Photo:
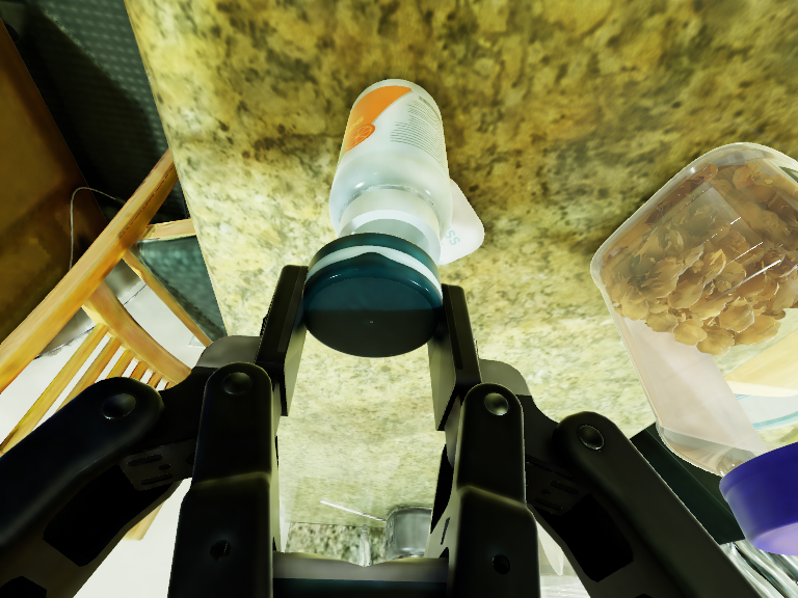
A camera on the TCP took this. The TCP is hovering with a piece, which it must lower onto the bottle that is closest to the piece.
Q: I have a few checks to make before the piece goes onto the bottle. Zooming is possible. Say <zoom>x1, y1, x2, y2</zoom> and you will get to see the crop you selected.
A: <zoom>230, 100, 480, 350</zoom>
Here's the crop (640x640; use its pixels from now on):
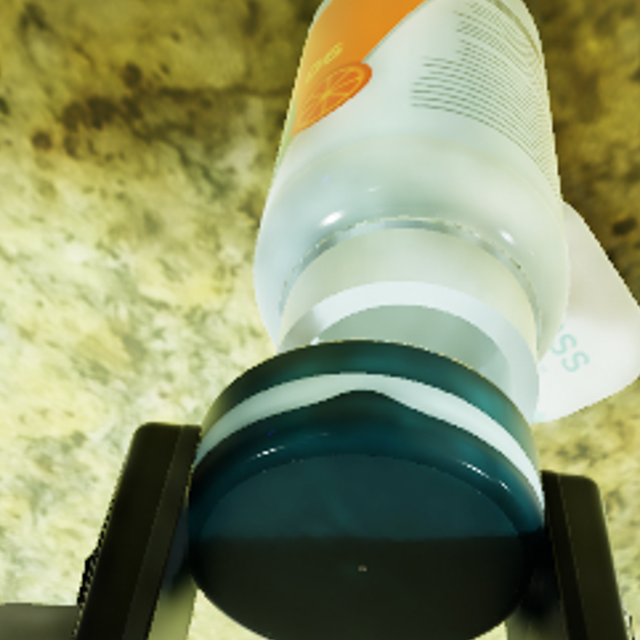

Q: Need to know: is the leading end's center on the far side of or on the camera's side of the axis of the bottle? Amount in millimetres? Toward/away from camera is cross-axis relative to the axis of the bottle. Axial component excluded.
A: Camera's side, 9.5 mm

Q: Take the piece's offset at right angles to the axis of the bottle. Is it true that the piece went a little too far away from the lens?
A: No

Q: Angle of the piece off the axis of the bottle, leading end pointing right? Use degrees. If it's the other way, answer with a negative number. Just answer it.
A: -1
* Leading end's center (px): (369, 472)
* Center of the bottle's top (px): (405, 393)
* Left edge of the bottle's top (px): (270, 381)
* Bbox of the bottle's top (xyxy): [273, 283, 538, 484]
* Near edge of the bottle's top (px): (416, 281)
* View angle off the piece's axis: 46 degrees
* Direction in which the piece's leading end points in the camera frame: [0.01, -0.75, 0.66]
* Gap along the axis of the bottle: 25.1 mm
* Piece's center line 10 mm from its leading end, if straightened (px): (362, 536)
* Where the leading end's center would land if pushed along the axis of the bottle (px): (382, 339)
